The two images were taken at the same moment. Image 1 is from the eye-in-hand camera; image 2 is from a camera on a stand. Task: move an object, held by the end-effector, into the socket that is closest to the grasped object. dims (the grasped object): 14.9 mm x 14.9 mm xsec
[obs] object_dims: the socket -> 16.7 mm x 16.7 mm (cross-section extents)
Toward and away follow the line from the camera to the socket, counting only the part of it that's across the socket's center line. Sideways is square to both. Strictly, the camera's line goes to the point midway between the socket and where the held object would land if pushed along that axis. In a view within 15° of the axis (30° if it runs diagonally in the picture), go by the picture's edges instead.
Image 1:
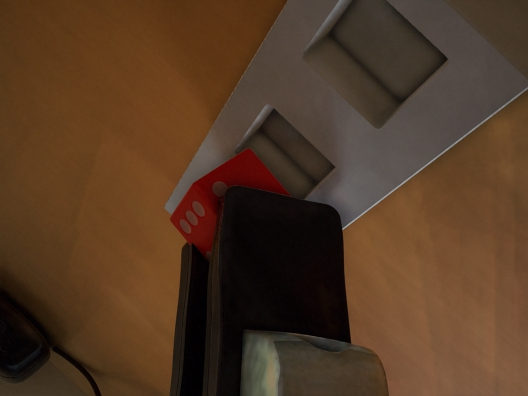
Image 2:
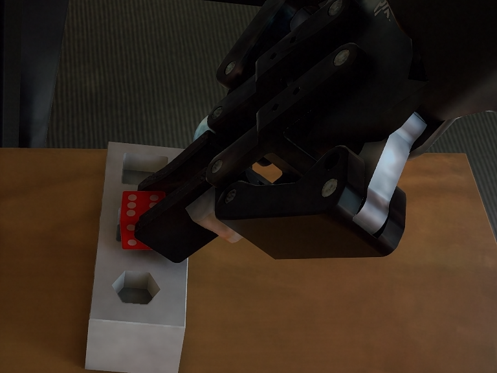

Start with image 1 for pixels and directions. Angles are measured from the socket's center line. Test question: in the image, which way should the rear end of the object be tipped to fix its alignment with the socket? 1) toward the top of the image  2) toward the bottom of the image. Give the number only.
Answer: 2

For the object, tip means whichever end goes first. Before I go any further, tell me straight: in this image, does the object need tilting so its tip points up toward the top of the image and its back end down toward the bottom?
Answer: Yes

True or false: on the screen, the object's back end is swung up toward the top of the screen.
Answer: True

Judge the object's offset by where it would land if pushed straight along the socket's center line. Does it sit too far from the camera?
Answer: Yes.

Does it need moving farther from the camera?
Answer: No.

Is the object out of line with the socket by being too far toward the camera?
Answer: No

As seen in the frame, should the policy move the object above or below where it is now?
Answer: Above
